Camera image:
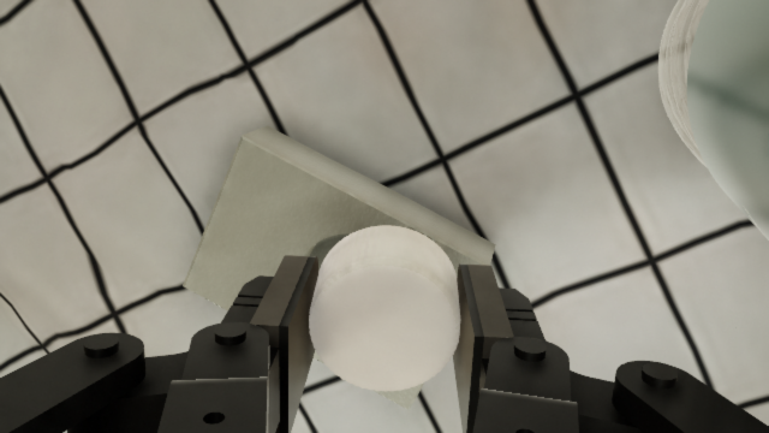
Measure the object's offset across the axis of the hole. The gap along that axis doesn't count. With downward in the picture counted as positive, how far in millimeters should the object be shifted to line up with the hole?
+12 mm

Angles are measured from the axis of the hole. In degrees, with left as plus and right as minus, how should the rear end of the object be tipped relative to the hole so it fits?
+10.8°

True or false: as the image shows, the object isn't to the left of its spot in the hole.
True

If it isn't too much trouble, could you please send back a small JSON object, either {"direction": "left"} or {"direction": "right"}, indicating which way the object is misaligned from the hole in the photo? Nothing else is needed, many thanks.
{"direction": "right"}

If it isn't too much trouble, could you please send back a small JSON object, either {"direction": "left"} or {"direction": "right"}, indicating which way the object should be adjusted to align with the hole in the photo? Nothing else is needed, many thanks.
{"direction": "left"}

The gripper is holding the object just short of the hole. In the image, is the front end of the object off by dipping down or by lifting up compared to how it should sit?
up

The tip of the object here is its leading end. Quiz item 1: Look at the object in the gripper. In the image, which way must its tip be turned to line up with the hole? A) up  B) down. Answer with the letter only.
B
